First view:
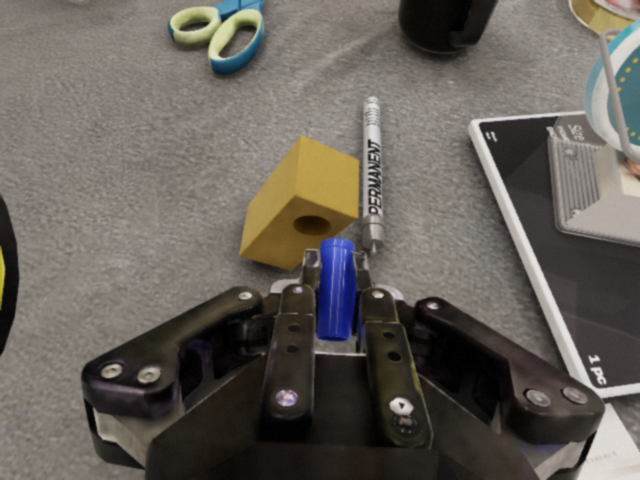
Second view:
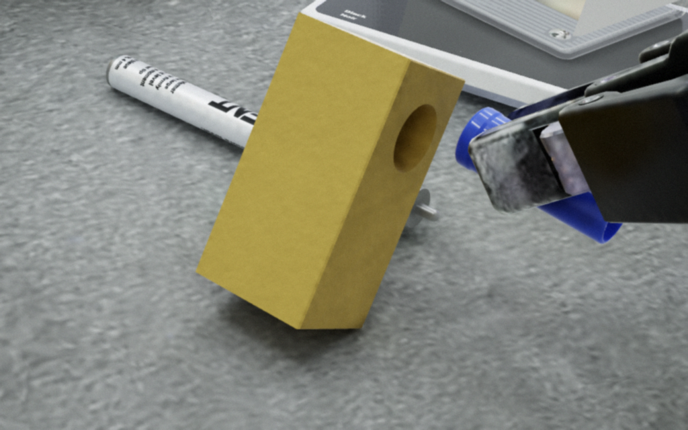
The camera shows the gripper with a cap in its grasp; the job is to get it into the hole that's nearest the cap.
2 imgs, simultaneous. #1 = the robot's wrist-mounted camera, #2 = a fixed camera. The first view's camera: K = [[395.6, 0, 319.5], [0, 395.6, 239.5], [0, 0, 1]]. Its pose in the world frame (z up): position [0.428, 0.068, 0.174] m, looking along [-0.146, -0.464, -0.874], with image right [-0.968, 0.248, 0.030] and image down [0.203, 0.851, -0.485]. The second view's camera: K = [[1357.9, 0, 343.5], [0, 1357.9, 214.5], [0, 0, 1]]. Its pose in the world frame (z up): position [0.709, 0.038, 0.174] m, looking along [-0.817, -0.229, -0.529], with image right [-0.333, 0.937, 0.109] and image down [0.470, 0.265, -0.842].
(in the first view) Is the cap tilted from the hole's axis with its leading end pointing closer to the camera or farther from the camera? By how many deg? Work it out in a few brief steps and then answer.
If it were straight, the cap would be seen about 61° from end-on
It's seen about 68° from end-on
Its back end leans 68 - 61 = 7° farther from the camera, so its leading end points closer to the camera
Answer: closer, 7°
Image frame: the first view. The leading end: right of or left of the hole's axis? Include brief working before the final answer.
Leading end at (337, 244), hole at (312, 226)
Gap along the axis ≈ 9.6 mm
Pushed straight in, it lands at (338, 227)
Its miss has a component of 25.9 px right
Scale that way ≈ 2.0 px/mm
Offset = 25.9 / 2.0 = 13.0 mm
Answer: right
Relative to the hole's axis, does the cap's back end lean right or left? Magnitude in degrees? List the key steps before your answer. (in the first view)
Leading end at (337, 244)
30 mm back along its center line: (334, 304)
If it were straight, that would be at (334, 302)
The difference has a component of 0.1 px right
At about 2.2 px/mm, that's 0.1 / 2.2 = 0.0 mm
Its back end leans asin(0.0 / 30) = 0° that way
Answer: 0°
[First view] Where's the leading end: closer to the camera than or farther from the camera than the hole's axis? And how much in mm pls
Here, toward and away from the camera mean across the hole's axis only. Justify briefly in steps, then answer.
The first view: leading end at (337, 244), hole at (312, 226)
The second view: leading end at (472, 134), hole at (415, 138)
Let g be the gap along the axis, d the offset away from the first view's camera, and s the offset to the right in the first view
s ≈ 13.0 mm
In the first view it looks 7.8 mm out along the axis: 0.86 g + 0.51 d - 0.02 s = 7.8
In the second view it looks -7.3 mm across the axis (down is positive): 0.84 d - 0.54 s = -7.3
Solving: g = 9.6 mm, d = -0.3 mm
Answer: closer, 0.3 mm
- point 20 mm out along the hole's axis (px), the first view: (309, 261)
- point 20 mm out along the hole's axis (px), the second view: (479, 167)
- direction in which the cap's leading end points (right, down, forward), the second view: [-0.77, -0.49, 0.40]
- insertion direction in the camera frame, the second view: [-0.79, -0.40, 0.47]
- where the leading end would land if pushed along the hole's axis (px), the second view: (442, 121)
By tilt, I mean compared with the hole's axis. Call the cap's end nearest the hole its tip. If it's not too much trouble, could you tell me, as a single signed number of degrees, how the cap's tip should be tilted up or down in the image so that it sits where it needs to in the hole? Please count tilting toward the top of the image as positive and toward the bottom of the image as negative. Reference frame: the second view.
-5°
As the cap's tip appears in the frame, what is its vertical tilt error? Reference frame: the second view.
Tip tilted up
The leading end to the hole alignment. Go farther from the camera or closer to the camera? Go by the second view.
closer
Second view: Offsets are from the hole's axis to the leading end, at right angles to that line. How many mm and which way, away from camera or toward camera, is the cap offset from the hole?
10.8 mm away from the camera.
